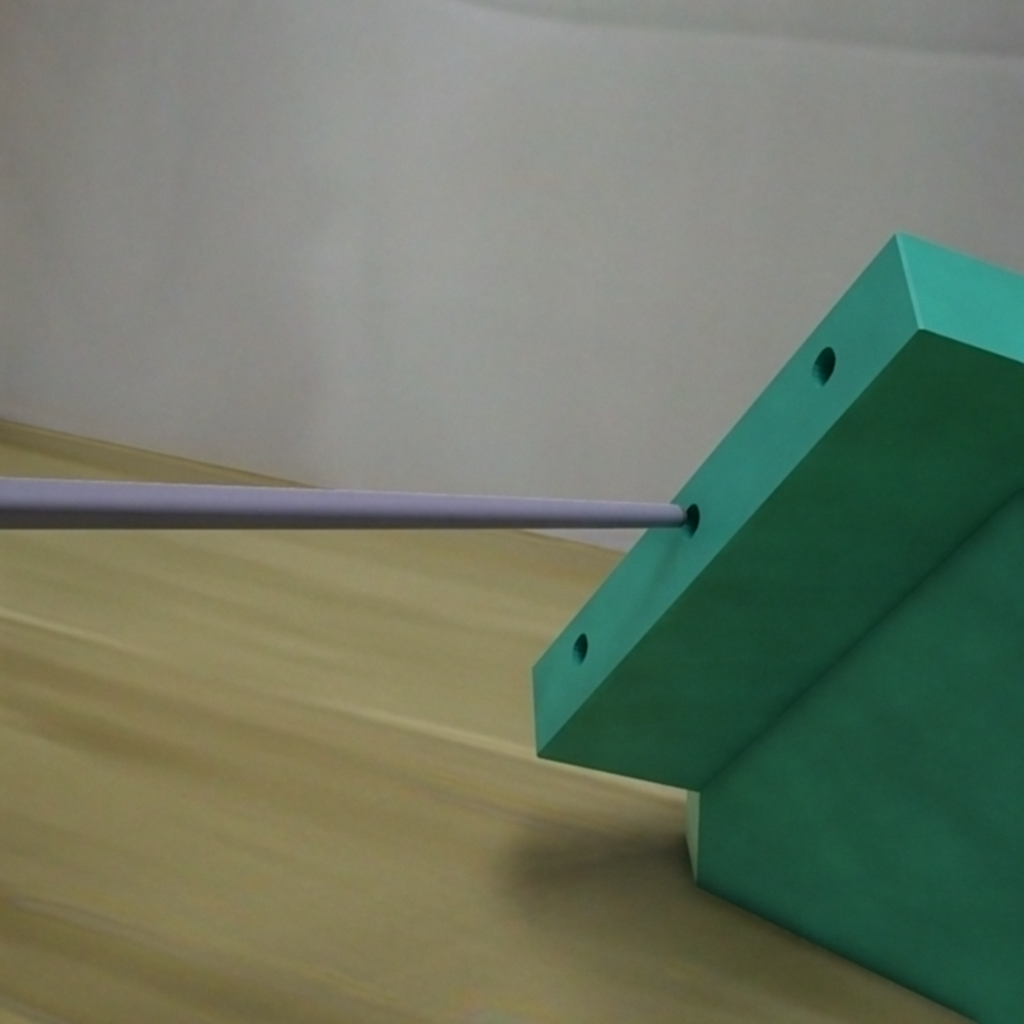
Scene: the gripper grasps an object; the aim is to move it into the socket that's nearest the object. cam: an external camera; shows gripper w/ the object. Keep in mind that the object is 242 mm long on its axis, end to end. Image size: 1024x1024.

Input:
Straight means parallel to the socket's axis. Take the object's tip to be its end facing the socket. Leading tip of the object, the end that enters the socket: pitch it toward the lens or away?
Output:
Toward the lens
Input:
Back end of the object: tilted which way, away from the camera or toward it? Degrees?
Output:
Toward the camera, 19°
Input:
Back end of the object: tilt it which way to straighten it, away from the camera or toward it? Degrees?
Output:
Away from the camera, 19°
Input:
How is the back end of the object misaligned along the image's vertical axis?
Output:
Tilted down
